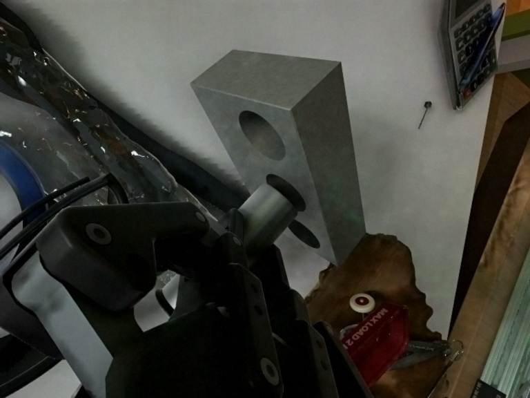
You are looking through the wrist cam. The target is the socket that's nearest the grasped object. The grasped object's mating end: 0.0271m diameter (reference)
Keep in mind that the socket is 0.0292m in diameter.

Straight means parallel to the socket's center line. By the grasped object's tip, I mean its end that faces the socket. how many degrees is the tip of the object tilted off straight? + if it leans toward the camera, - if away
+10°
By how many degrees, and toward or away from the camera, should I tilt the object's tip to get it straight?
10 degrees, away from the camera.
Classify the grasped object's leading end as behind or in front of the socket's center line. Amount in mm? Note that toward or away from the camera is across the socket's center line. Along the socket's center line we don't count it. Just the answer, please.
Behind, 1.5 mm
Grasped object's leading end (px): (280, 198)
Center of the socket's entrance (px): (285, 193)
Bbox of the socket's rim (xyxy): [266, 174, 305, 211]
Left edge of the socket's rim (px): (266, 175)
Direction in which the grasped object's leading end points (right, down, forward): [0.67, -0.73, 0.14]
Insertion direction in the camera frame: [0.66, -0.69, 0.31]
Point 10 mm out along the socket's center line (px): (274, 205)
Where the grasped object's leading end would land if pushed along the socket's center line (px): (284, 194)
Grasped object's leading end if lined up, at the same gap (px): (281, 197)
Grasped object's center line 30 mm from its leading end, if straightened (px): (244, 236)
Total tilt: 10°
